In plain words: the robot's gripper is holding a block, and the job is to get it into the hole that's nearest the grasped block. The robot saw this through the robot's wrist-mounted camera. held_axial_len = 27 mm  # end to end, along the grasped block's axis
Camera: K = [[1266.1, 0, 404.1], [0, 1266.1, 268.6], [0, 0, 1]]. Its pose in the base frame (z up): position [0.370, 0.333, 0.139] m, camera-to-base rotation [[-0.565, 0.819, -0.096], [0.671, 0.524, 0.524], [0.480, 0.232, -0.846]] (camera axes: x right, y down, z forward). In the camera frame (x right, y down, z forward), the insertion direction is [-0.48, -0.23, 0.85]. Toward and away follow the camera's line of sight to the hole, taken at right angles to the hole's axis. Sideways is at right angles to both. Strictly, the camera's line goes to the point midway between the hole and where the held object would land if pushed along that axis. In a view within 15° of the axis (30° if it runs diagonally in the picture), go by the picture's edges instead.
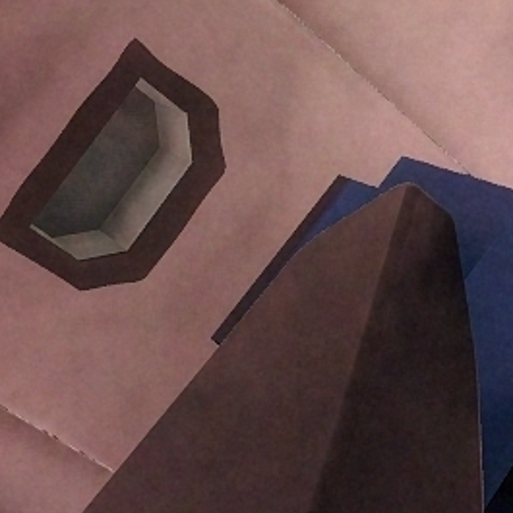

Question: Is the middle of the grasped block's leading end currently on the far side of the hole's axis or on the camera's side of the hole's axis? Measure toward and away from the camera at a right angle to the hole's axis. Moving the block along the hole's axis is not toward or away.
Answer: Far side
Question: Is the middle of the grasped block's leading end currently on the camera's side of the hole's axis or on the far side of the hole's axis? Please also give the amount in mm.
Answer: 6 mm to the far side
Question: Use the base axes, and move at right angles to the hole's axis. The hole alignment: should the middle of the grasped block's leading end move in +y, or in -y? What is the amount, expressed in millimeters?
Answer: 6 mm -y
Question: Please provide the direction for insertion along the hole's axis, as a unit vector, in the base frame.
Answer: [0.00, 0.00, -1.00]
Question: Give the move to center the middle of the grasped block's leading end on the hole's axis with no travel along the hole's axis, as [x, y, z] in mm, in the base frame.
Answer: [0.8, -6.0, 0.0]
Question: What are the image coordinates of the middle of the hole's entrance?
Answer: (124,180)
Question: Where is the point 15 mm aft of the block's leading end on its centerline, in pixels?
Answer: (398,331)
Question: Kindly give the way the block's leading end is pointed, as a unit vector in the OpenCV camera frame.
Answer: [-0.49, -0.21, 0.85]
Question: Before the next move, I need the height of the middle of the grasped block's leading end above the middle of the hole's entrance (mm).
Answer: 33
